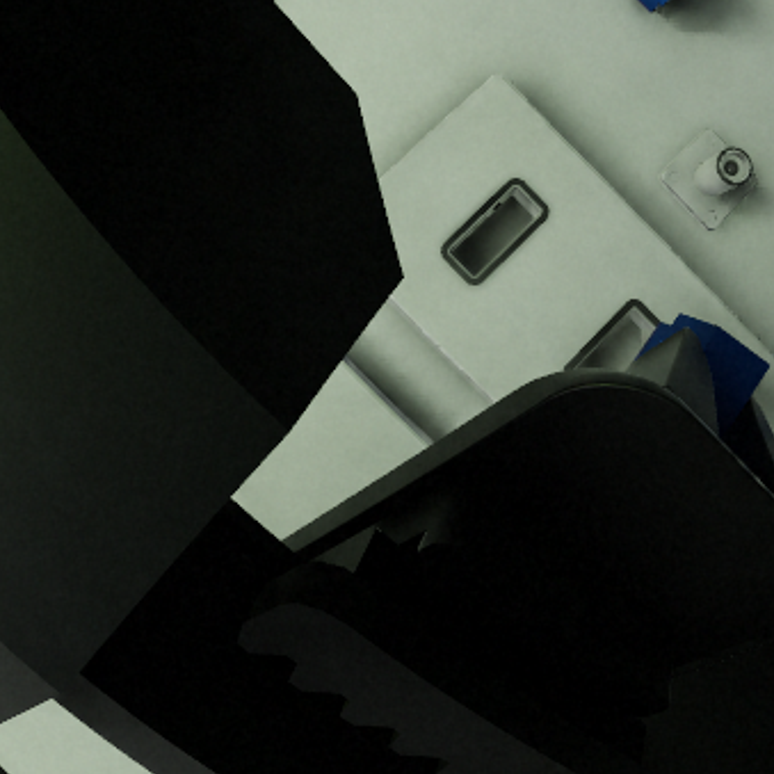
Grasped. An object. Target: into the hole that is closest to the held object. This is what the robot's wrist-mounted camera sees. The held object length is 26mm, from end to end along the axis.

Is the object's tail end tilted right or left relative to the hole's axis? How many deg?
Can't tell exactly from this view: probably between 5° left and 24° right. I'd look again from closer, or from another side.
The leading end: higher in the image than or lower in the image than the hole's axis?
Lower
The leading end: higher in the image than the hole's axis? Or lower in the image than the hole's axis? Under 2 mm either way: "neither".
neither
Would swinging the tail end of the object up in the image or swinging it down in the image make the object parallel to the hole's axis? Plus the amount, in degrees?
Unclear from this view: probably between 18° up and 11° down. A closer look or another angle would help.
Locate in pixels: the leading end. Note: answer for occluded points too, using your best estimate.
x=651, y=367
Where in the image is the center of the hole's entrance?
x=620, y=357
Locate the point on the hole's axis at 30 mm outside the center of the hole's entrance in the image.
x=660, y=366
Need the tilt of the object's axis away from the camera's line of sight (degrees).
24°
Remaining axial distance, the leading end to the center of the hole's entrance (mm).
Can't tell exactly when looking along the axis: probably 7 to 24 mm. A side view would help.
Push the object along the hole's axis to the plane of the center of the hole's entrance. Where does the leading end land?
x=632, y=363
